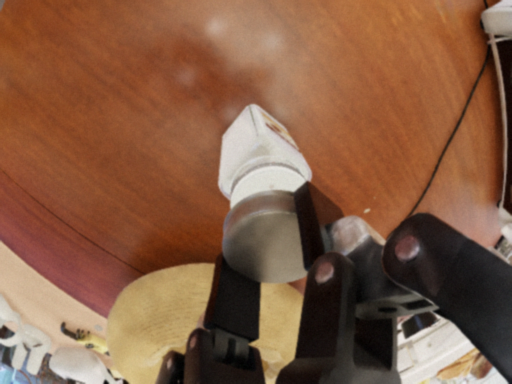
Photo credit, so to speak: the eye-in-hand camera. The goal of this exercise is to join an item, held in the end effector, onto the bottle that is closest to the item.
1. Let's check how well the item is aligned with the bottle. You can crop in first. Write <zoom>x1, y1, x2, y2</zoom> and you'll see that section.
<zoom>200, 130, 360, 290</zoom>
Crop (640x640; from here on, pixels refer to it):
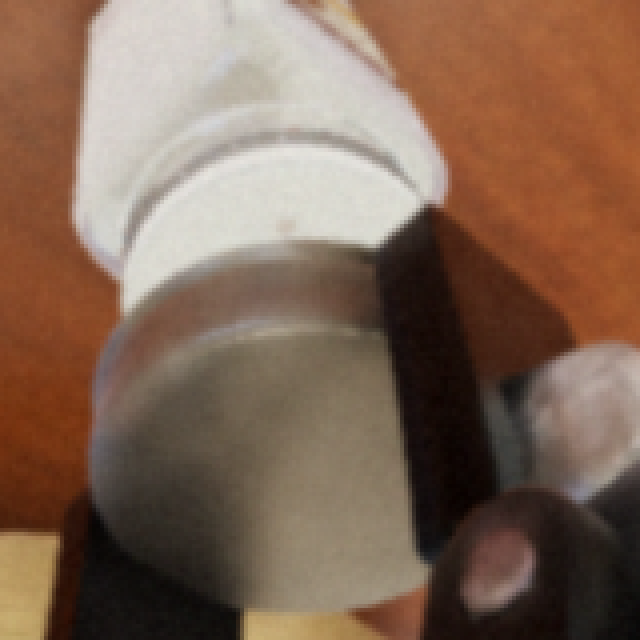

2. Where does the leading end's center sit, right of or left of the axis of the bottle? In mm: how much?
1.3 mm left

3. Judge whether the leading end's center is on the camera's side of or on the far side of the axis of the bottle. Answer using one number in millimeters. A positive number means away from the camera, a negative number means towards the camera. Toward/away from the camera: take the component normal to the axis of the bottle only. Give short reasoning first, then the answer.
Leading end at (301, 411), bottle at (290, 312)
Gap along the axis ≈ 15.5 mm
Pushed straight on, it lands at (282, 325)
Its miss has a component of 10.5 px away from the camera
Scale that way ≈ 6.65 px/mm
Offset = 10.5 / 6.65 = 1.6 mm
Answer: 1.6
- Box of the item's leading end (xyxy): [93, 236, 507, 544]
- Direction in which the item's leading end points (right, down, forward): [0.03, -0.55, 0.84]
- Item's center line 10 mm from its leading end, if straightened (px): (316, 477)
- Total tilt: 7°
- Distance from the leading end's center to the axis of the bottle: 2.0 mm
